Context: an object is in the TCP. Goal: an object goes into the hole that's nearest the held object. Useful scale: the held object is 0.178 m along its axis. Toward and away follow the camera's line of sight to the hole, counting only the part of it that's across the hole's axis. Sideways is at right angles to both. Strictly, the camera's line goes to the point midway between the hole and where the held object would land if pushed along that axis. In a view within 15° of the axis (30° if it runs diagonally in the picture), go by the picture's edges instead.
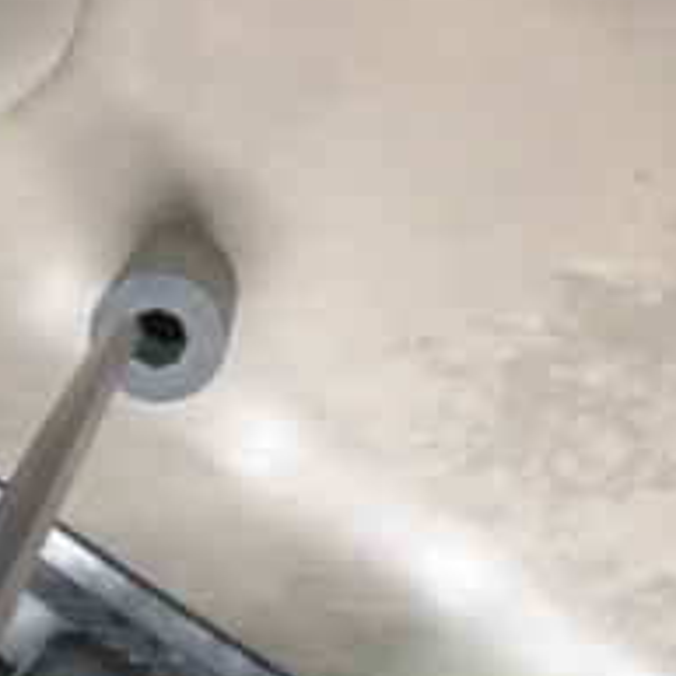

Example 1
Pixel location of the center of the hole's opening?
[156, 338]
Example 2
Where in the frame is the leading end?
[119, 335]
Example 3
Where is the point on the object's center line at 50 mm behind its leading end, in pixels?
[79, 410]
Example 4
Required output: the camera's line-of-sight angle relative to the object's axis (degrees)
14 degrees
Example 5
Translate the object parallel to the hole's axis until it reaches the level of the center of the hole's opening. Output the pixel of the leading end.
[134, 309]
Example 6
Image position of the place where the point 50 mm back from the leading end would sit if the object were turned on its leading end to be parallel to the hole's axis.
[66, 428]
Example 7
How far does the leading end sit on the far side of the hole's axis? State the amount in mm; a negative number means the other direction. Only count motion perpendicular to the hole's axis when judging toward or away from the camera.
-3.1
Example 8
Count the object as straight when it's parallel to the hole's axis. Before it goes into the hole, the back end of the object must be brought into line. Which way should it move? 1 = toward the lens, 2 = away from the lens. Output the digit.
2
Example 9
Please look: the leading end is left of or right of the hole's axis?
left
